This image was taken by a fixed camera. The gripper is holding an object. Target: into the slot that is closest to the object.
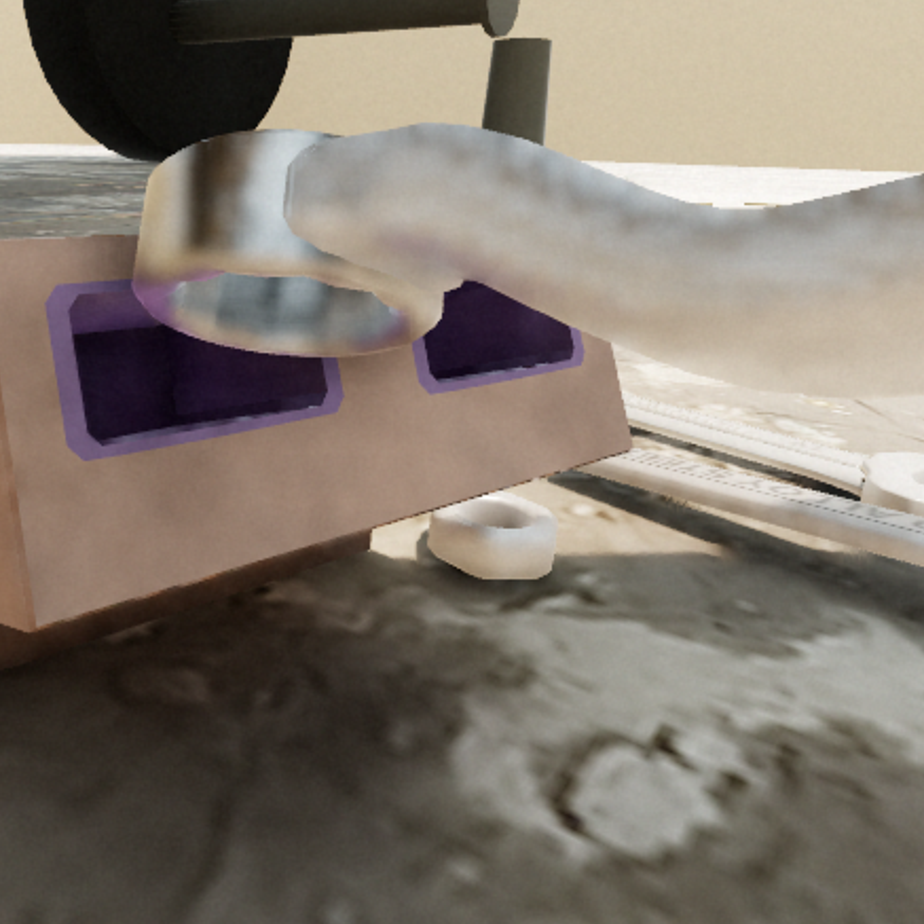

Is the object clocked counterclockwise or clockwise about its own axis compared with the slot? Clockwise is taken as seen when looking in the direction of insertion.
clockwise
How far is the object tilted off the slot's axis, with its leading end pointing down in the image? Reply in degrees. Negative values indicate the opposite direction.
0
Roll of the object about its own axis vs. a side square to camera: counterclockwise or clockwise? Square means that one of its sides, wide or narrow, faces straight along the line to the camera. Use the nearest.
clockwise
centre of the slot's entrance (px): [209, 354]
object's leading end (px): [206, 288]
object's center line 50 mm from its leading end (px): [759, 82]
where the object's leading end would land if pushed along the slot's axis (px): [202, 289]
